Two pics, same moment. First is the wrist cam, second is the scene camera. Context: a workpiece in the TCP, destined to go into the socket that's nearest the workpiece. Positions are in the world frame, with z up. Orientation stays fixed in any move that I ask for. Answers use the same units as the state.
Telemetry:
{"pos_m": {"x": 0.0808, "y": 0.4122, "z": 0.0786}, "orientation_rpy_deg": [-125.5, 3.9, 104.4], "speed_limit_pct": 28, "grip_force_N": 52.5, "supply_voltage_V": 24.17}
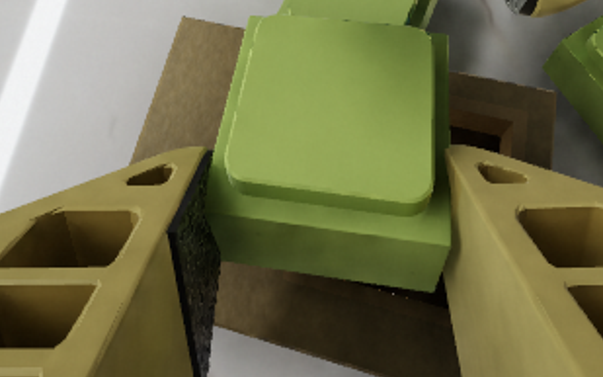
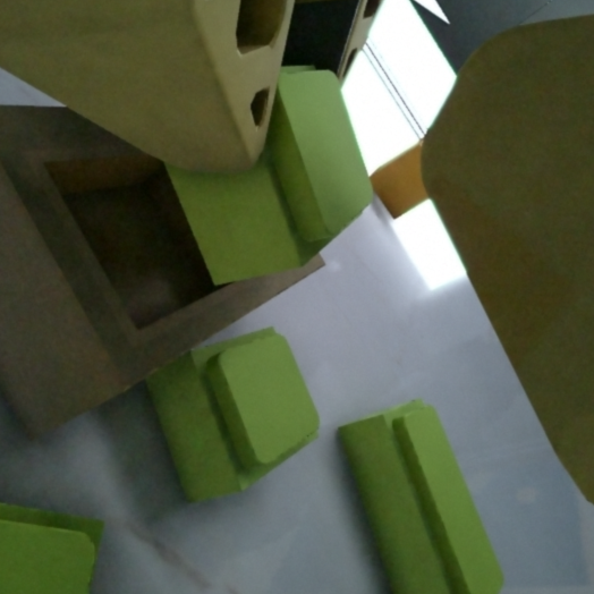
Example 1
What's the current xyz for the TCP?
{"x": 0.0808, "y": 0.4122, "z": 0.0786}
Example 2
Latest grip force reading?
52.5 N
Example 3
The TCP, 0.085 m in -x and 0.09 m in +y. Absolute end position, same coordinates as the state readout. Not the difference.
{"x": -0.0042, "y": 0.5022, "z": 0.0786}
